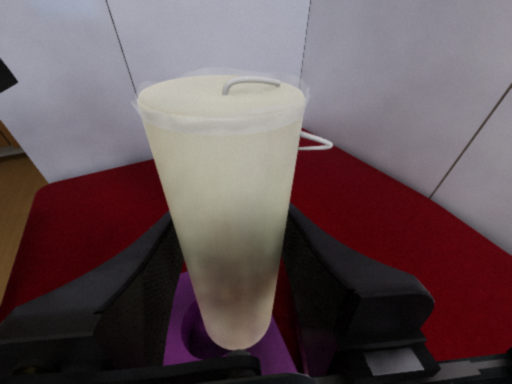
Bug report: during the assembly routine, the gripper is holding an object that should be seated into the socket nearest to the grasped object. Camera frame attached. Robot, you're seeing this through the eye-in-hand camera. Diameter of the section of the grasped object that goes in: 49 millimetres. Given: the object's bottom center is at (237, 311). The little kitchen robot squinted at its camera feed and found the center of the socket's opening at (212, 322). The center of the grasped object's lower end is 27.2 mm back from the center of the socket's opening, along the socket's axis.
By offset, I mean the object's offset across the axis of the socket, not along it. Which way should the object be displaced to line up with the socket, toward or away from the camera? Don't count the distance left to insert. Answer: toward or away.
away
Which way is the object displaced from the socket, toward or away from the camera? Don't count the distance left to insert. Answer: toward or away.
toward
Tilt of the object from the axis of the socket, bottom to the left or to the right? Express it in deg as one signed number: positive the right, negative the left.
-1
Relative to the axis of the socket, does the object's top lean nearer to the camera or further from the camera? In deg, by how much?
1° further
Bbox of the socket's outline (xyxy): [180, 291, 243, 360]
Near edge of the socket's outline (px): (217, 358)
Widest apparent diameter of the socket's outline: 71 px
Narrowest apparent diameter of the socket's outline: 59 px
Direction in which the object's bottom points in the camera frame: [-0.03, 0.79, 0.62]
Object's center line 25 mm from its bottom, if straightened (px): (236, 295)
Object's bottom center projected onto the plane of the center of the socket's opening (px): (238, 325)
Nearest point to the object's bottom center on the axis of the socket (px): (208, 308)
